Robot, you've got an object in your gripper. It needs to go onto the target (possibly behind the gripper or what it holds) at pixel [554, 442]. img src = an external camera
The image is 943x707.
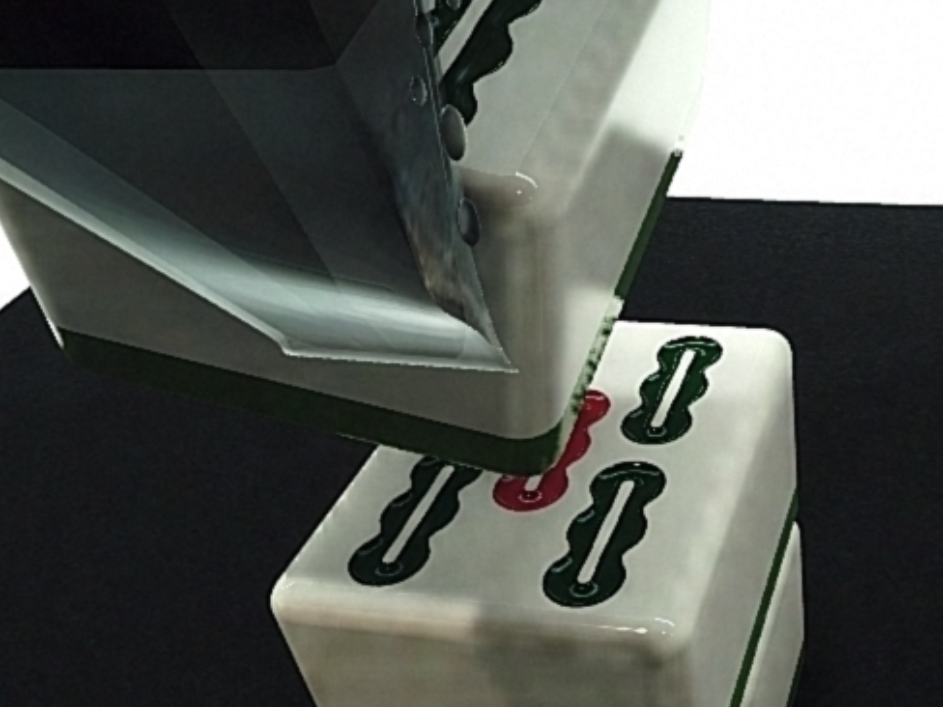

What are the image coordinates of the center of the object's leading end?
[424, 219]

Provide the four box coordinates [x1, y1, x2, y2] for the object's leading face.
[51, 12, 707, 495]

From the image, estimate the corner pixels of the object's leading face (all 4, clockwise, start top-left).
[329, 12], [707, 102], [550, 495], [51, 372]

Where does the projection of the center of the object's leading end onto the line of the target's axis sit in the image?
[507, 221]

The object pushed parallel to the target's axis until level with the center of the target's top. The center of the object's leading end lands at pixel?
[481, 437]

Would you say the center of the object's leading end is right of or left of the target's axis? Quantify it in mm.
Left, 5.9 mm

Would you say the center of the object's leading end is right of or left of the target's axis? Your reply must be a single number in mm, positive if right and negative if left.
-5.9

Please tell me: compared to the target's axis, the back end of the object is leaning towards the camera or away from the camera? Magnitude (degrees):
Towards, 16.3°

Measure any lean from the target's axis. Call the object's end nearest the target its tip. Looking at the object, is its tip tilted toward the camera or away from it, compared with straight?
away

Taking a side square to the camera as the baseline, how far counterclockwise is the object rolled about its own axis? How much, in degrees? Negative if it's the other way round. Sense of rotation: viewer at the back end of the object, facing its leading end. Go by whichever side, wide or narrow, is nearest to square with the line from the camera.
-25.4

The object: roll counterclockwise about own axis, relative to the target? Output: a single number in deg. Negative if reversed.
1.8

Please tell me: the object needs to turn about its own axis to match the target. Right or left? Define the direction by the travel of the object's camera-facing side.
Left

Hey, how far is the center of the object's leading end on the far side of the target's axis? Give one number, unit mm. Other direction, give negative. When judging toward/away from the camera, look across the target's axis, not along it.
2.9

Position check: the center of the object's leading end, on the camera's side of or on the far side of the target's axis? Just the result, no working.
Far side

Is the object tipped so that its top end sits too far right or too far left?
right

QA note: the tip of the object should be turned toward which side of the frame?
Right
